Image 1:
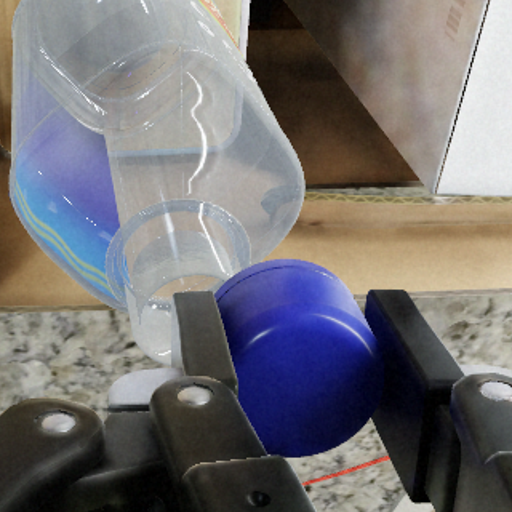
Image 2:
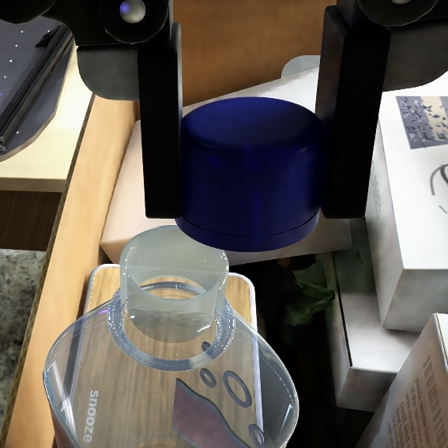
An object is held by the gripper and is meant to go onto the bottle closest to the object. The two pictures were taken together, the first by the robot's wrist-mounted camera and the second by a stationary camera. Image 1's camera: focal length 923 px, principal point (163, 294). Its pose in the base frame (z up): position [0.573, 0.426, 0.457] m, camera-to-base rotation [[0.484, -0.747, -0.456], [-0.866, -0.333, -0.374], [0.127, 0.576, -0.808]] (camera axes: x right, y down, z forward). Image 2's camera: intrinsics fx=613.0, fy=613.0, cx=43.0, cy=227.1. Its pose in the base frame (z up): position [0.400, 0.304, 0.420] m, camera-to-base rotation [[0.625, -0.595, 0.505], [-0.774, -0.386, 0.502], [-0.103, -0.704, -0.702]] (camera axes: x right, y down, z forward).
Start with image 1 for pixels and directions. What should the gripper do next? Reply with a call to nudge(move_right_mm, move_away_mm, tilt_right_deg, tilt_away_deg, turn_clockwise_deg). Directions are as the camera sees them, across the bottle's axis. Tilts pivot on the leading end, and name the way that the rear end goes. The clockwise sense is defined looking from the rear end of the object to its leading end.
nudge(-15.4, 0.7, 1, 12, 0)
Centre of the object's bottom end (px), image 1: (279, 332)
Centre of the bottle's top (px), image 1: (193, 319)
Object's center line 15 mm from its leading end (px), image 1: (294, 370)
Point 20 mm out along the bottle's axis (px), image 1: (209, 384)
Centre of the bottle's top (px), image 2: (173, 263)
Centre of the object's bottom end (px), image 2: (243, 212)
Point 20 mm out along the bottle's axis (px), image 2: (177, 200)
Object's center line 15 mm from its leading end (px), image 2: (246, 152)
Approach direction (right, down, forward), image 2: [0.10, 0.70, 0.70]
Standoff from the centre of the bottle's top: 13 mm
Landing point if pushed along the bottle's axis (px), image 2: (236, 250)
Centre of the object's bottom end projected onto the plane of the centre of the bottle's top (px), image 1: (265, 294)

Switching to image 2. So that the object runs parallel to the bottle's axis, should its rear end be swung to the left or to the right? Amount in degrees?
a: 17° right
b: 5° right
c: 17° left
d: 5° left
b
